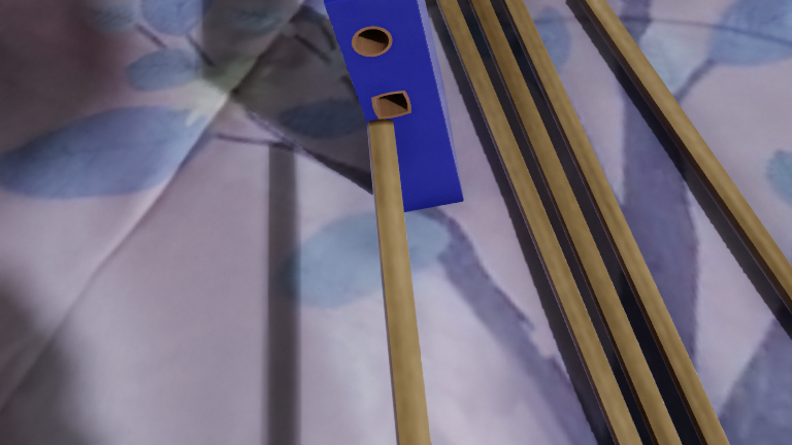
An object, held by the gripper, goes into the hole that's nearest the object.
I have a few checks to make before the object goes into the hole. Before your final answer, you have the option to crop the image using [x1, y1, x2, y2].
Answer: [270, 30, 470, 230]
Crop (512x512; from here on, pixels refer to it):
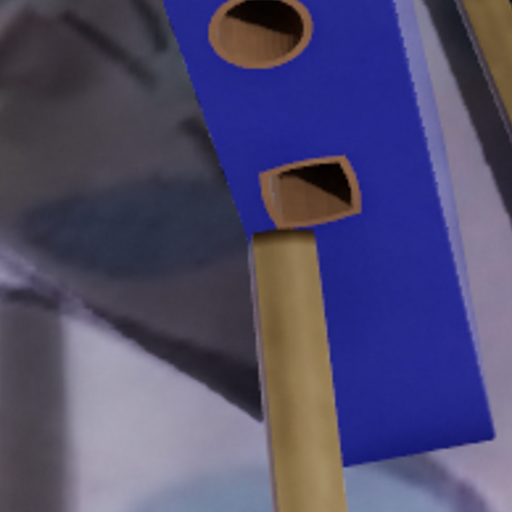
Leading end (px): (281, 245)
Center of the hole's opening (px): (311, 193)
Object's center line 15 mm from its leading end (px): (296, 381)
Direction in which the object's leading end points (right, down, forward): [-0.09, -0.81, 0.58]
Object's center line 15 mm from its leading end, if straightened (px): (297, 383)
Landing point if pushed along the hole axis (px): (273, 169)

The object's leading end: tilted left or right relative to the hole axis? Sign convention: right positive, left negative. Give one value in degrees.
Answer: 0

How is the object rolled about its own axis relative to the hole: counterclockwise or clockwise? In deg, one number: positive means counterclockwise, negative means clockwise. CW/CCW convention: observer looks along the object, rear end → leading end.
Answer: -13

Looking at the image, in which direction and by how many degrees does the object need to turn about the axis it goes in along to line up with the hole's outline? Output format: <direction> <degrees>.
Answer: counterclockwise 13

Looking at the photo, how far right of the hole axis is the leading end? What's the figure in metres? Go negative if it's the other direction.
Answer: -0.0031

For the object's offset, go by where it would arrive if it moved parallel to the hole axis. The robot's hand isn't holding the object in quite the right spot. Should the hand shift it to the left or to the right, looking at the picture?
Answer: It should shift it to the right.

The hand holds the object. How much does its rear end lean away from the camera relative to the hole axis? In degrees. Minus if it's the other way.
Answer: -1

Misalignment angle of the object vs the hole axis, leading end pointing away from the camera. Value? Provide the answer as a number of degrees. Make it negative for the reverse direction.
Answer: 1

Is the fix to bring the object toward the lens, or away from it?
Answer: Away from the lens, 3.6 mm.
